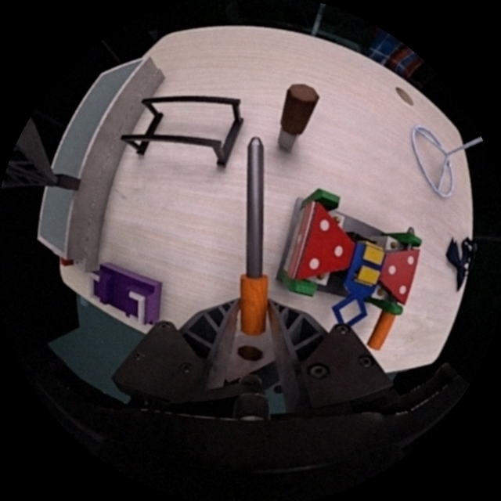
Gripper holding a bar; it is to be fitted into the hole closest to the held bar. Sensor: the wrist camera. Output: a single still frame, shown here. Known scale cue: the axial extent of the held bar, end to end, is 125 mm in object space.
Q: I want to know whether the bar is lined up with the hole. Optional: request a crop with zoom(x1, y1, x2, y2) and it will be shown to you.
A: zoom(160, 240, 300, 380)
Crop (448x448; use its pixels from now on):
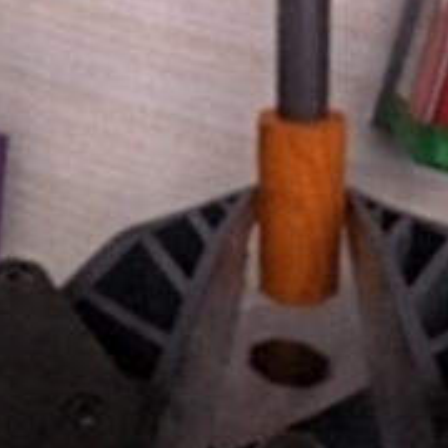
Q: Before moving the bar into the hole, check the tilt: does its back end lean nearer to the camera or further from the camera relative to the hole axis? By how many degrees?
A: nearer, 7°
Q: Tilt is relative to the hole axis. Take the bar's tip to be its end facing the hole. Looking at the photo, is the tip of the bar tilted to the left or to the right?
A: To the right.
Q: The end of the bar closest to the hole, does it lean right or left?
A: It leans right.
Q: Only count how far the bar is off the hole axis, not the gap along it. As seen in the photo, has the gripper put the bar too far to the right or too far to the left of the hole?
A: It has put it too far to the left.
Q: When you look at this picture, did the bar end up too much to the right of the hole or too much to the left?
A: left
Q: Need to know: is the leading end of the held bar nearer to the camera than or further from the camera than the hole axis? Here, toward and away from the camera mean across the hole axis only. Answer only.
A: further
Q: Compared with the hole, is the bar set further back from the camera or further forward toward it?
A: Further back
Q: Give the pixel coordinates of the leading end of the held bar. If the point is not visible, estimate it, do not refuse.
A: (299, 284)
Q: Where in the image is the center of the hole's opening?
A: (289, 362)
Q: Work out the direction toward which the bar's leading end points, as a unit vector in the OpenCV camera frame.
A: [-0.01, 0.99, 0.16]
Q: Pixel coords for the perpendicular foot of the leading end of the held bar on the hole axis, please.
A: (307, 292)
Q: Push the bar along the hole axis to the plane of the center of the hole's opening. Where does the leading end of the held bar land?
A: (282, 354)
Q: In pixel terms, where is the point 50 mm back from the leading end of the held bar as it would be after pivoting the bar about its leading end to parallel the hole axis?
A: (349, 59)
